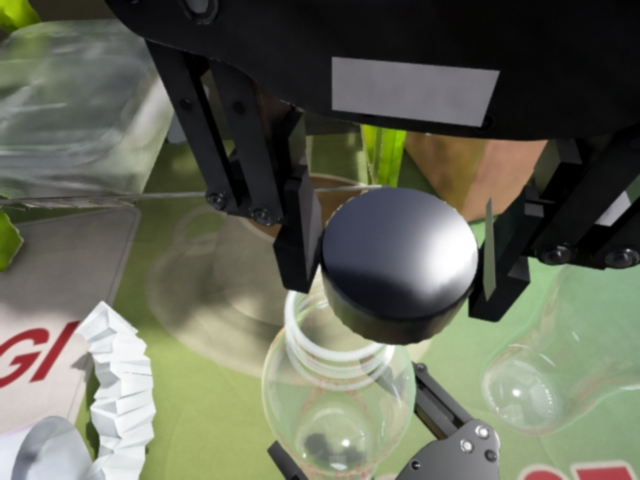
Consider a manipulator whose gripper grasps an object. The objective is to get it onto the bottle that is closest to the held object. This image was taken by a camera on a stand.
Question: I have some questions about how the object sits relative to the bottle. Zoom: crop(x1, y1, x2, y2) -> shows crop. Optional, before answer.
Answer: crop(200, 120, 510, 430)
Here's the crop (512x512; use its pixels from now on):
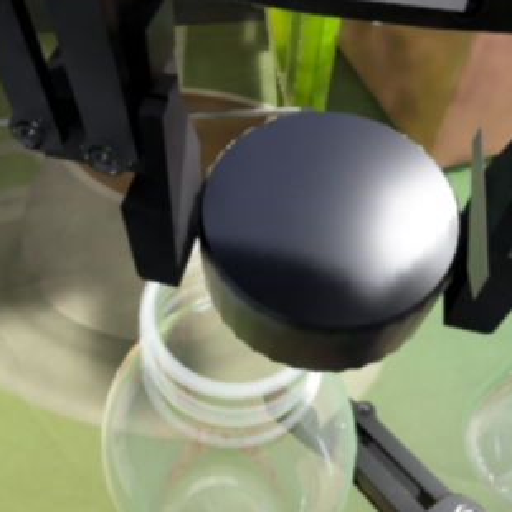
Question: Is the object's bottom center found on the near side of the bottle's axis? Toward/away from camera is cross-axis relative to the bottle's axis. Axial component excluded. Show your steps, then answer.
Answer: Bottom at (316,259), bottle at (232,303)
Gap along the axis ≈ 5.3 mm
Pushed straight on, it lands at (312,276)
Its miss has a component of 38.8 px to the far side
Scale that way ≈ 4.74 px/mm
Offset = 38.8 / 4.74 = 8.2 mm
So: No
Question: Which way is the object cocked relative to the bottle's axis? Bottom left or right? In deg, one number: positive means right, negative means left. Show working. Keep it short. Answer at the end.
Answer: Bottom at (316,259)
10 mm back along its center line: (322,231)
If it were straight, that would be at (323,225)
The difference has a component of 1.0 px left
At about 6.23 px/mm, that's 1.0 / 6.23 = 0.2 mm
Its tail end leans asin(0.2 / 10) = 1° that way, so its bottom points right
So: +1
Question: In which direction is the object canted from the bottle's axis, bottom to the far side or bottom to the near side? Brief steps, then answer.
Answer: If it were straight, the object would be seen about 35° from end-on
It's seen about 28° from end-on
Its tail end leans 35 - 28 = 7° to the near side, so its bottom points to the far side
So: Far side
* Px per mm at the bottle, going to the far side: 4.9
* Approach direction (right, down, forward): [0.03, 0.64, 0.76]
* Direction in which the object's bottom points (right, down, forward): [0.07, 0.54, 0.84]
